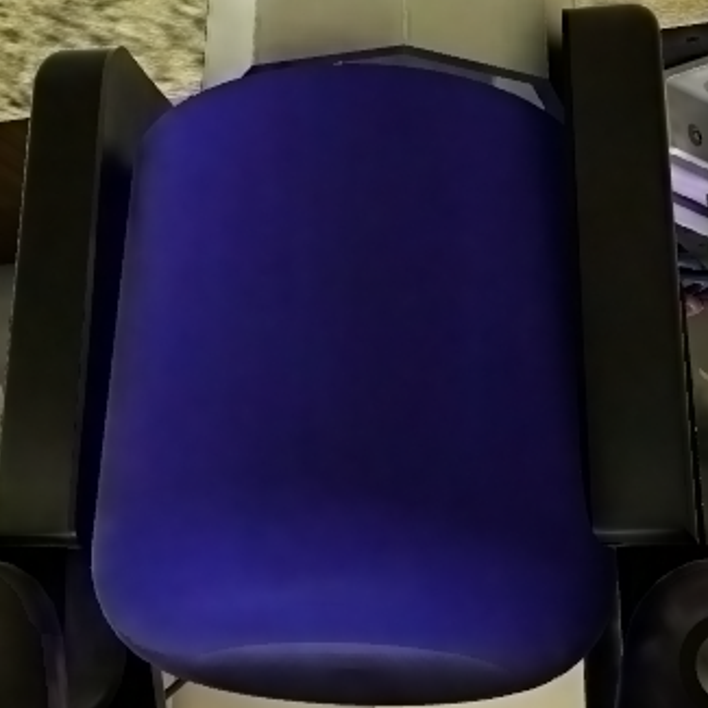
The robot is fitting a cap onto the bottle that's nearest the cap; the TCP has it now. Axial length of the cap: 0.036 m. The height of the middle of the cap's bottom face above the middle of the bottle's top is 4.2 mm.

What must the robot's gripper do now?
Swing the cap's rear end 7 degrees away from the camera, pivoting on its leading end. Shift the cap 2.2 mm right and 1.5 mm toward the camera. Then slide it straight on.
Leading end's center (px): (359, 186)
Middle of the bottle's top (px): (389, 130)
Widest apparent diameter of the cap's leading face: 456 px
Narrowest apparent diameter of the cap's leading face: 217 px
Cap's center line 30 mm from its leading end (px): (352, 578)
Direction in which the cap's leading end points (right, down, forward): [0.04, -0.83, 0.56]
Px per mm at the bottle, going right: 12.5
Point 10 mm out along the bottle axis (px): (386, 251)
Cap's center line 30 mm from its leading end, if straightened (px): (347, 588)
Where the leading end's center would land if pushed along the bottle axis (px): (361, 137)
